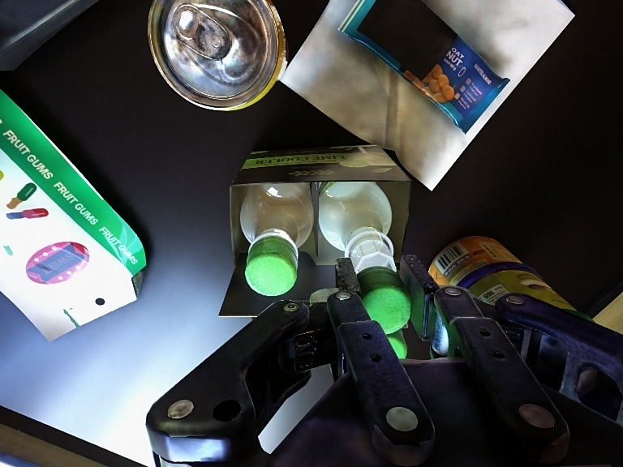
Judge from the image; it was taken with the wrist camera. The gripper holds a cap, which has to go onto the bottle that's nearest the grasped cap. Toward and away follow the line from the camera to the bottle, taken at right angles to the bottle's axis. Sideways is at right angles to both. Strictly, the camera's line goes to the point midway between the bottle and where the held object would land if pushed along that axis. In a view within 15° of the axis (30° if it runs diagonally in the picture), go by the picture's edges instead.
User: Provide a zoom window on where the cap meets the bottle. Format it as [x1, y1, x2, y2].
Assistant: [340, 220, 460, 340]
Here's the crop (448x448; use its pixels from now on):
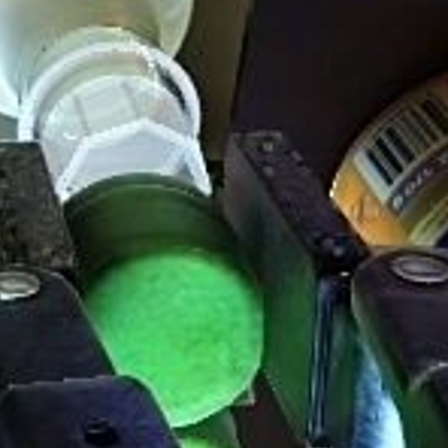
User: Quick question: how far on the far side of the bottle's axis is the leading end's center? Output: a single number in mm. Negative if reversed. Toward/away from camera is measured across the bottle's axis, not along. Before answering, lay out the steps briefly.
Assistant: Leading end at (134, 266), bottle at (133, 187)
Gap along the axis ≈ 13.0 mm
Pushed straight on, it lands at (115, 212)
Its miss has a component of 16.6 px away from the camera
Scale that way ≈ 6.38 px/mm
Offset = 16.6 / 6.38 = 2.6 mm
Answer: 2.6
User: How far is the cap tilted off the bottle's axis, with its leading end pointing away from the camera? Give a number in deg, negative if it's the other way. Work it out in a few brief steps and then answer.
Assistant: Leading end at (134, 266)
10 mm back along its center line: (149, 305)
If it were straight, that would be at (151, 314)
The difference has a component of 8.4 px towards the camera
At about 6.9 px/mm, that's 8.4 / 6.9 = 1.2 mm
Its rear end leans asin(1.2 / 10) = 7° that way, so its leading end points away from the camera
Answer: 7
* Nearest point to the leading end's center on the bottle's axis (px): (154, 241)
